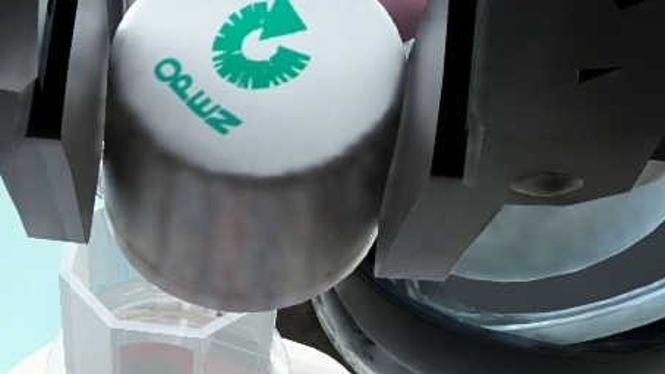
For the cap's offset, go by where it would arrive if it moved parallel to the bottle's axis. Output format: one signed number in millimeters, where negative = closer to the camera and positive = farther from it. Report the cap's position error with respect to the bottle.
3.9
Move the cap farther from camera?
No
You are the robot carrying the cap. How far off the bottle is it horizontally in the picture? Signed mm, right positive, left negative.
+7.7 mm
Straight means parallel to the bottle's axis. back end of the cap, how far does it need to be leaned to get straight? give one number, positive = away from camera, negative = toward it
+13°
